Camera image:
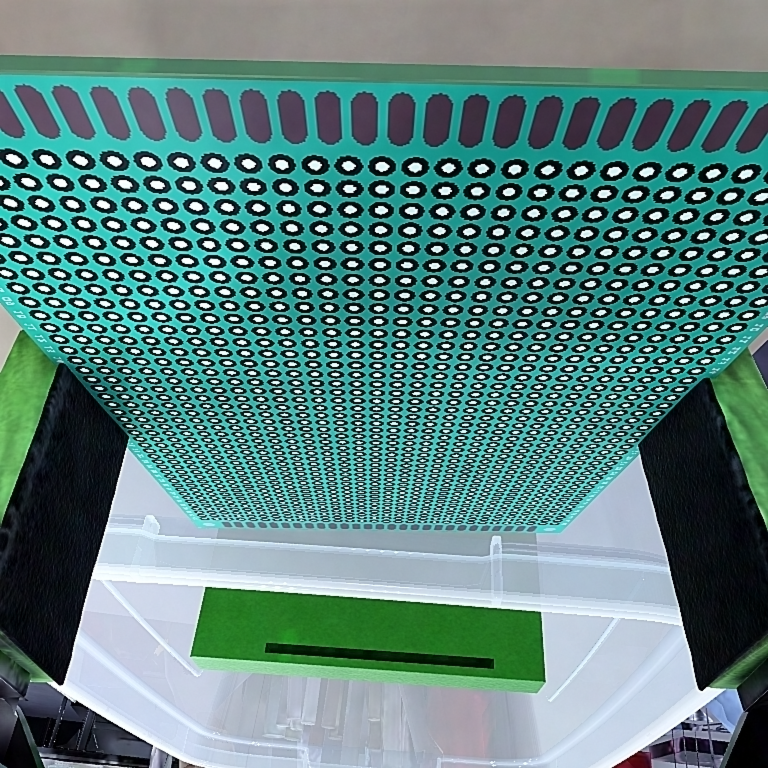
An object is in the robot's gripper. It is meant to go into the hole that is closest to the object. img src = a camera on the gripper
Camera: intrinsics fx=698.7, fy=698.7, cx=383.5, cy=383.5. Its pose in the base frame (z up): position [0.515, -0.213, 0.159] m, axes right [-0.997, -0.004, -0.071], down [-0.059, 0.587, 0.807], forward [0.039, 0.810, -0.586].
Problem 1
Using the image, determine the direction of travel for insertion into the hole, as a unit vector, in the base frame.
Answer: [0.00, 1.00, 0.00]
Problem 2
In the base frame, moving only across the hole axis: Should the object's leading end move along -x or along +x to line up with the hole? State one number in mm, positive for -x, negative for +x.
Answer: -0.6
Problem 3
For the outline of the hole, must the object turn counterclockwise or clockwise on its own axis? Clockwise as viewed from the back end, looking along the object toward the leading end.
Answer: Clockwise
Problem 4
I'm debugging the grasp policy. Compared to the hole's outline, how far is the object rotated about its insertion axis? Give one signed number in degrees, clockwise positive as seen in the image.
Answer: -3°
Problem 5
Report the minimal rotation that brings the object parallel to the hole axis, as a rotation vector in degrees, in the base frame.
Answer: [10, 0, 2]
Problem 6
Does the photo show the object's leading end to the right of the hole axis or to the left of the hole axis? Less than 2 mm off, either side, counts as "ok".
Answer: ok
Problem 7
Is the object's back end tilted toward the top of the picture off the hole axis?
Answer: No
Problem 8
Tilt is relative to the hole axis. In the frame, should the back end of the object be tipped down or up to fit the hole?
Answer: up
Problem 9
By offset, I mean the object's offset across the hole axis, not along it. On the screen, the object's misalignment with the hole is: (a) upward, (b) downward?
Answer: (b) downward
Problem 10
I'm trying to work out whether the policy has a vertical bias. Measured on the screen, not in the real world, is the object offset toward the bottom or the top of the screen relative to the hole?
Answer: Bottom
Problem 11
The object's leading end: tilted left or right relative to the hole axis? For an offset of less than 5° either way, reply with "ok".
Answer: ok
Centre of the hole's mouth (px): (379, 655)
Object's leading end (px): (379, 527)
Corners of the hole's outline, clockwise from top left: (266, 642), (493, 658), (494, 668), (264, 652)
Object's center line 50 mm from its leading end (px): (383, 446)
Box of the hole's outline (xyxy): [264, 642, 494, 668]
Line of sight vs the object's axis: 14°
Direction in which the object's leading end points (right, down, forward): [-0.02, 0.44, 0.90]
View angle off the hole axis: 15°
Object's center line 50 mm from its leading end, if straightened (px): (379, 398)
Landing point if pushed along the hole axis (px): (380, 664)
